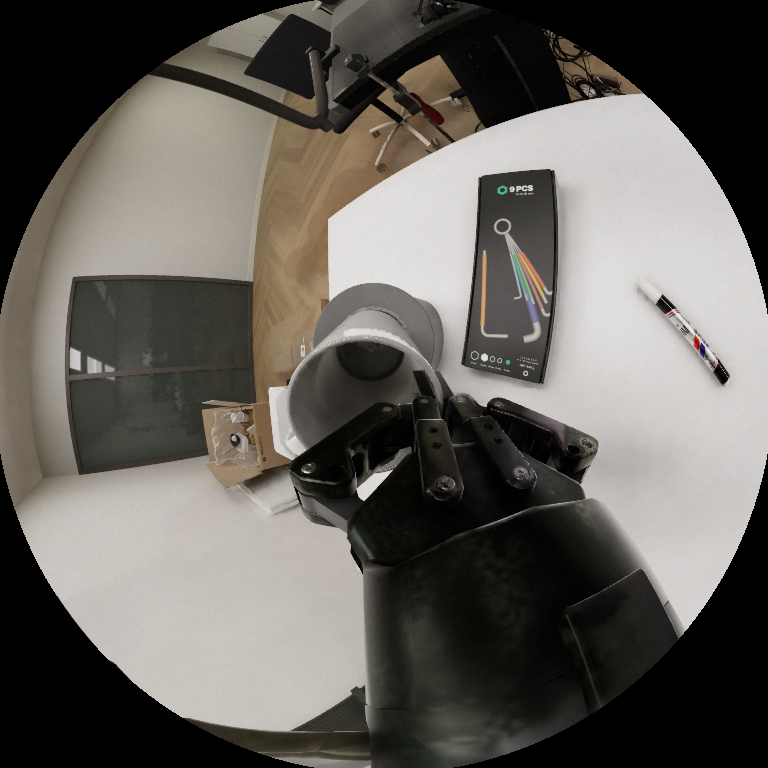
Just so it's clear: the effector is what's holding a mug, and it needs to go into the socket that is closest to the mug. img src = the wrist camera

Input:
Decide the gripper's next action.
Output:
Tilt the mug's back end 2 degrees to the left and 12 degrees toward the top of the picture, pivoting on its leading end. Shift the mug 0.7 mm to the right. Then slide it straight in.
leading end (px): (370, 346)
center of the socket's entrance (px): (373, 344)
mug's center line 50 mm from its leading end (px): (368, 364)
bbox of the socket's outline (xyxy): [339, 309, 407, 377]
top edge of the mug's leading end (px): (370, 310)
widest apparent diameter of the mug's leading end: 73 px
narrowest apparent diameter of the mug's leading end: 69 px
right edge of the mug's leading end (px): (407, 346)
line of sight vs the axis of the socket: 5 degrees
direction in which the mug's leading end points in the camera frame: [-0.02, -0.41, 0.91]
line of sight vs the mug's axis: 16 degrees
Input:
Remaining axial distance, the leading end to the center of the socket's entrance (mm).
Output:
Can't tell exactly from nearly end-on: probably 19 to 49 mm. A look from the side would help.
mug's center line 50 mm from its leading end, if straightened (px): (366, 351)
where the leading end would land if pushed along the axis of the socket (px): (372, 344)
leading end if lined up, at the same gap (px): (371, 346)
